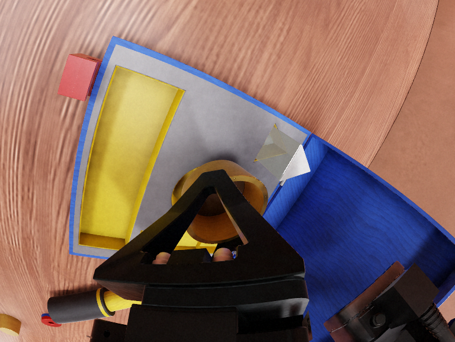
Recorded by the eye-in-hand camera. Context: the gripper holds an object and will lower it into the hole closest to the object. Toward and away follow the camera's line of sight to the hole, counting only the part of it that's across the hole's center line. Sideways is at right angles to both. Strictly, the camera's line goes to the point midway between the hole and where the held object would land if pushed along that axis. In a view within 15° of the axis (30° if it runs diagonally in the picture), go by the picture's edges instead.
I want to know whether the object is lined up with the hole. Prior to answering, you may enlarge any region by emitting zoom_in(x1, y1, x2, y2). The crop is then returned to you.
zoom_in(80, 60, 280, 260)
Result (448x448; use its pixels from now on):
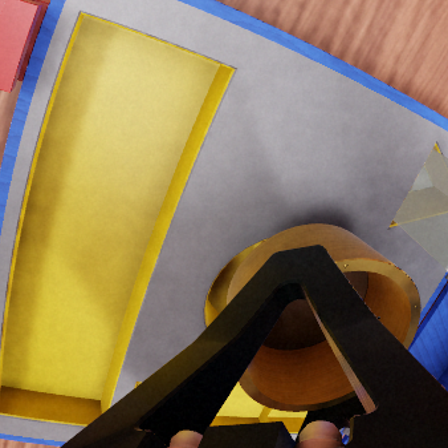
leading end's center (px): [302, 291]
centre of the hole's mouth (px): [282, 303]
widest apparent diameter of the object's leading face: 155 px
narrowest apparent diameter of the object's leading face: 115 px
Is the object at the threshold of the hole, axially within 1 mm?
no
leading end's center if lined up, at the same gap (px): [299, 333]
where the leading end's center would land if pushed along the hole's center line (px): [284, 262]
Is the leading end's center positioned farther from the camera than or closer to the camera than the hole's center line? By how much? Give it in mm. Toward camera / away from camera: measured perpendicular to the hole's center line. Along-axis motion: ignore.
closer, 16.5 mm
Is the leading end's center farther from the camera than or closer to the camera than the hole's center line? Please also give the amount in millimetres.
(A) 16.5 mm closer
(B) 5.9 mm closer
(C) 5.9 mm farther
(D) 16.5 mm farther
A
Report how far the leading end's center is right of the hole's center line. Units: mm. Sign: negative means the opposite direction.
8.1
